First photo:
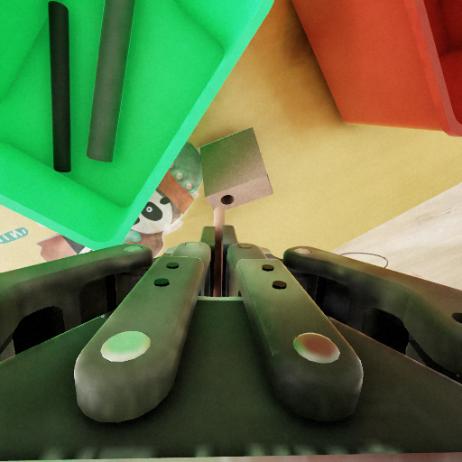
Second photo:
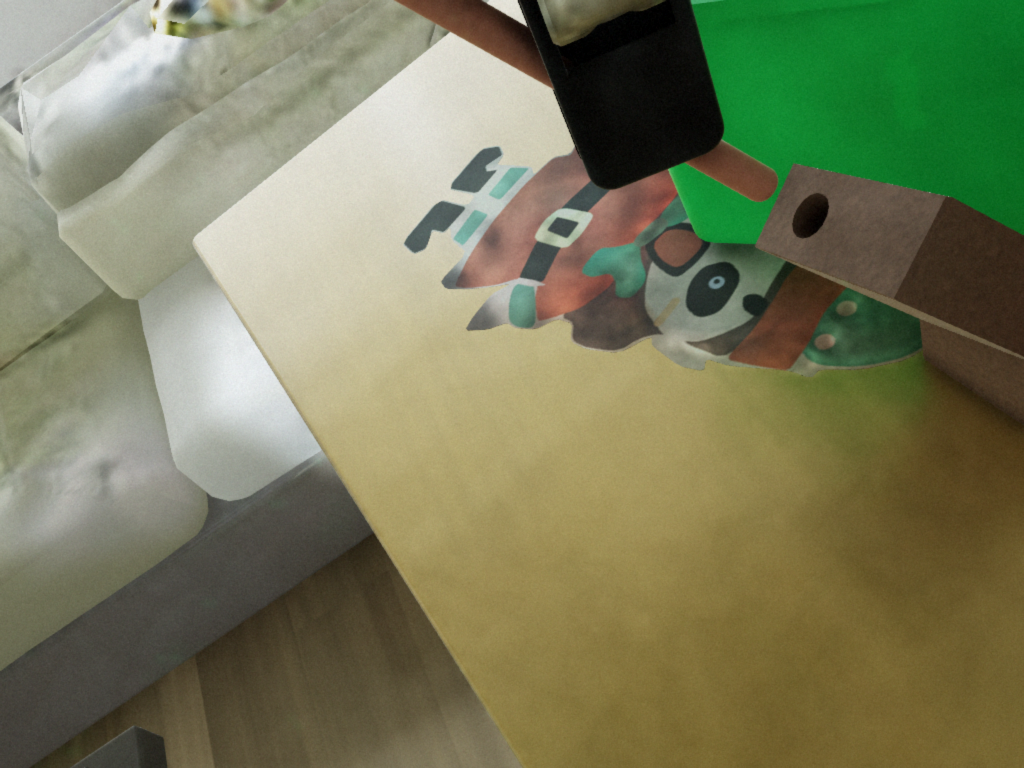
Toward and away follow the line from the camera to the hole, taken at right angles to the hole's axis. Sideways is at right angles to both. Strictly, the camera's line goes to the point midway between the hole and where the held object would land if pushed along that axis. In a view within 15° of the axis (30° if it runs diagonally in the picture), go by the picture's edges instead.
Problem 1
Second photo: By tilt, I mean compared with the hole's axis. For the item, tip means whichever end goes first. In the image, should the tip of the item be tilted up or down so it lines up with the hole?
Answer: up

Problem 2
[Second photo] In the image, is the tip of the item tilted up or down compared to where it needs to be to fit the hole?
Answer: down

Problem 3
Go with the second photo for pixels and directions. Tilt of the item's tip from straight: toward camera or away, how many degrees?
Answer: Toward, 7°

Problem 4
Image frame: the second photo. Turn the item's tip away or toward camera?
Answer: away

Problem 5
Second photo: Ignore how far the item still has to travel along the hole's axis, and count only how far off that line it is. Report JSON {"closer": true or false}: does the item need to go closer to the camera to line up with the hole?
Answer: {"closer": true}

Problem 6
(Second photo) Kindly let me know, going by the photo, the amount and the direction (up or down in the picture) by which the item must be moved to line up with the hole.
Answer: Down, 1 mm

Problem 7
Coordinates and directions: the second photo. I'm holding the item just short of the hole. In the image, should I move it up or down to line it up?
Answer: down
